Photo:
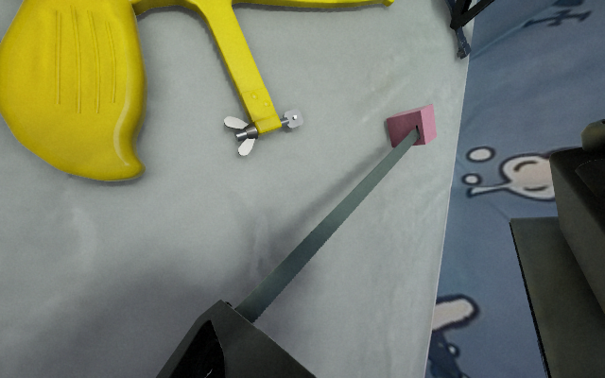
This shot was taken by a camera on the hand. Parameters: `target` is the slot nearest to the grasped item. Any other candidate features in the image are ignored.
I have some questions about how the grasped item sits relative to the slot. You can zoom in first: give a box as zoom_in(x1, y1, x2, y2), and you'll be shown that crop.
zoom_in(340, 100, 440, 200)
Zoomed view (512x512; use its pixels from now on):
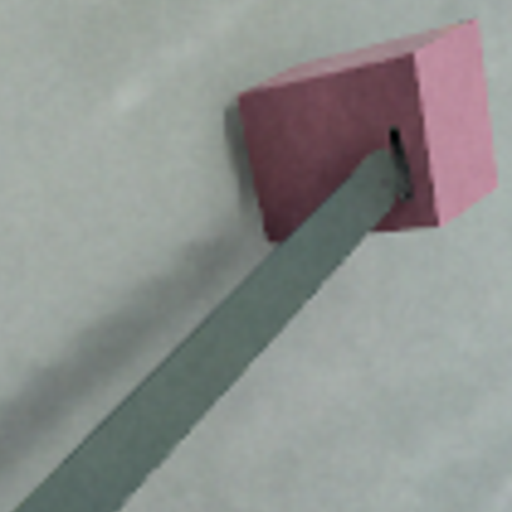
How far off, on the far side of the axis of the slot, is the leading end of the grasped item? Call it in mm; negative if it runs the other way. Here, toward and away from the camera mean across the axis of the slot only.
0
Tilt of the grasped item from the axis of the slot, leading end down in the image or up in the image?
Up
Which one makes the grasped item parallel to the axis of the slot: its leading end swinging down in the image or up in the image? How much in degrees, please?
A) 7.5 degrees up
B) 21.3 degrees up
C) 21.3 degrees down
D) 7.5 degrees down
D
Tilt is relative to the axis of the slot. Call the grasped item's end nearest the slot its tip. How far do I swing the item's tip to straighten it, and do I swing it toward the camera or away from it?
4.3°, toward the camera
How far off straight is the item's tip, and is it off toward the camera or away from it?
4.3°, away from the camera
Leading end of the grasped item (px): [394, 168]
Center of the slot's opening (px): [401, 163]
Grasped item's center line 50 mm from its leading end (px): [275, 293]
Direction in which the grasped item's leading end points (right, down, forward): [0.68, -0.55, 0.49]
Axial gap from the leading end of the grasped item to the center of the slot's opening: 3 mm
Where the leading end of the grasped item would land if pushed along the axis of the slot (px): [402, 163]
